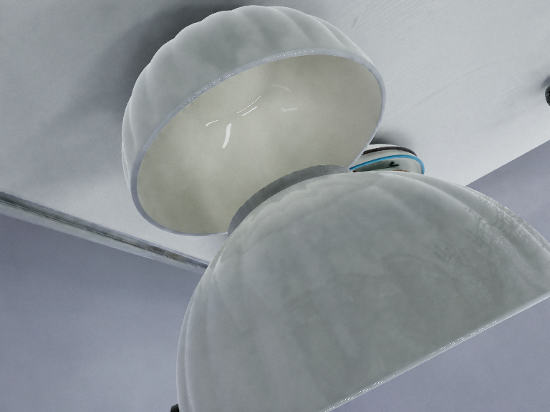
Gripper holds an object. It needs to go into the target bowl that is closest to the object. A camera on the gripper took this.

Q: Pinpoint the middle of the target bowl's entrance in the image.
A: [268, 163]
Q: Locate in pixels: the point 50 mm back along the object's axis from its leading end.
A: [357, 333]
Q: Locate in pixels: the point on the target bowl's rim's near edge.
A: [224, 79]
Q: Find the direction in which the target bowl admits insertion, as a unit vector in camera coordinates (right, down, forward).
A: [-0.41, -0.81, 0.42]
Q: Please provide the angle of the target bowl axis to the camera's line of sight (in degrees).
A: 59.2°
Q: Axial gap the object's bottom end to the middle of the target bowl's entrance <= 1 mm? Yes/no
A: no
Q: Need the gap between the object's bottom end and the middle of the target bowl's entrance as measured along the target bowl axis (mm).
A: 31.1 mm
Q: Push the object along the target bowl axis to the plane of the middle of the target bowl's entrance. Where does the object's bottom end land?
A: [262, 151]
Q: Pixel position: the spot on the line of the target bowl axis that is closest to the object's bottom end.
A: [298, 221]
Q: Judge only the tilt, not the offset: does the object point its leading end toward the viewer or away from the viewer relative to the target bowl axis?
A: away
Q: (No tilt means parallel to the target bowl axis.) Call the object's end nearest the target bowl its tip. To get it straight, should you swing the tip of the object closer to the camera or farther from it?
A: closer
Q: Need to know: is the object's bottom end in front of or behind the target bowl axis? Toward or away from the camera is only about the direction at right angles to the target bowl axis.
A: in front
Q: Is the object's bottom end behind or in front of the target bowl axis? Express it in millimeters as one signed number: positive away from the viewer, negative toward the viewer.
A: -11.3
